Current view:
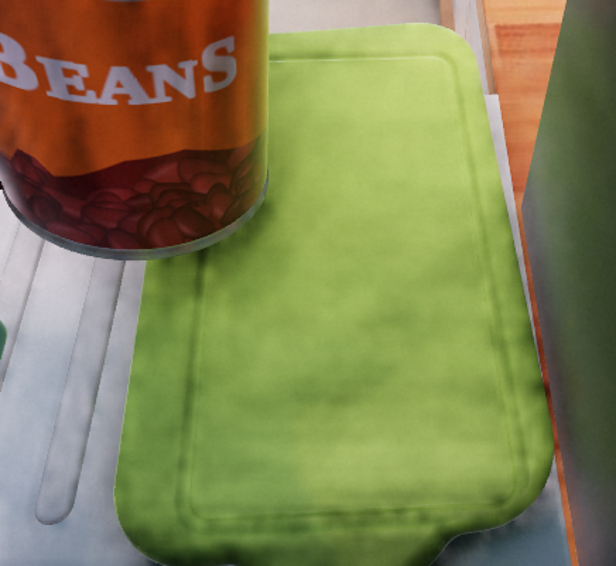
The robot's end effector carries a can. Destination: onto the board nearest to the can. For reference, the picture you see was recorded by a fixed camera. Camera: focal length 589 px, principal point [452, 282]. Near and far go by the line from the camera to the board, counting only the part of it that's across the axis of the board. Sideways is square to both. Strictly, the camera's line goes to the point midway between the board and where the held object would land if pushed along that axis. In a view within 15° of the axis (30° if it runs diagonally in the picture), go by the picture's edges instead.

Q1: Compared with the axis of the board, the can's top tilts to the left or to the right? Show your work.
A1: Bottom at [145, 172]
30 mm back along its center line: [117, 21]
If it were straight, that would be at [55, 39]
The difference has a component of 62.8 px to the right
At about 7.28 px/mm, that's 62.8 / 7.28 = 8.6 mm
Its top leans asin(8.6 / 30) = 17° that way, so its bottom points to the left
So: right

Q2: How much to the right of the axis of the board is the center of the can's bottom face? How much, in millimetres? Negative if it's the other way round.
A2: -26.6

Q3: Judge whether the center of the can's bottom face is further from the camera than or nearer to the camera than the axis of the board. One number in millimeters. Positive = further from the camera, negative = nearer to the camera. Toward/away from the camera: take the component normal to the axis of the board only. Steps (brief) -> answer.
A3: Bottom at [145, 172], board at [334, 237]
Gap along the axis ≈ 10.5 mm
Pushed straight on, it lands at [168, 205]
Its miss has a component of 93.4 px further from the camera
Scale that way ≈ 4.01 px/mm
Offset = 93.4 / 4.01 = 23.3 mm
So: 23.3

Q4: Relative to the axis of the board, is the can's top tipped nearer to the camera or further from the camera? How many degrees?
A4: 3° further

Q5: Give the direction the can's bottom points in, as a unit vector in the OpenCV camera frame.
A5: [-0.25, 0.62, 0.75]
